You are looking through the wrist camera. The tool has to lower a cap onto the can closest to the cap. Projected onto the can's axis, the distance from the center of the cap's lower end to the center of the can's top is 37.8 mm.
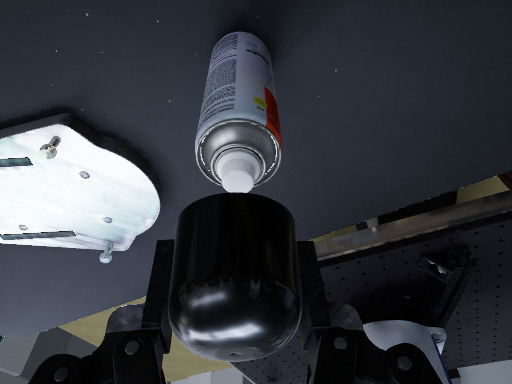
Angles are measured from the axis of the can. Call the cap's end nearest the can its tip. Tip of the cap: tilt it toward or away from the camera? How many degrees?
Away, 7.6°

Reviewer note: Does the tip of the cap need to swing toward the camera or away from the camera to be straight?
The tip needs to swing 7.6° away from the camera.

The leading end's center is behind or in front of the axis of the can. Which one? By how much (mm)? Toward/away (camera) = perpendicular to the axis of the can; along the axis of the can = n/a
5.6 mm in front
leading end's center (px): [236, 229]
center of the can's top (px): [238, 183]
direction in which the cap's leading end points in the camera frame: [-0.03, -0.77, 0.64]
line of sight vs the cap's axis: 56.2°
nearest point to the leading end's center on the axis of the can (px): [236, 237]
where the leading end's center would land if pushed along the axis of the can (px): [237, 175]
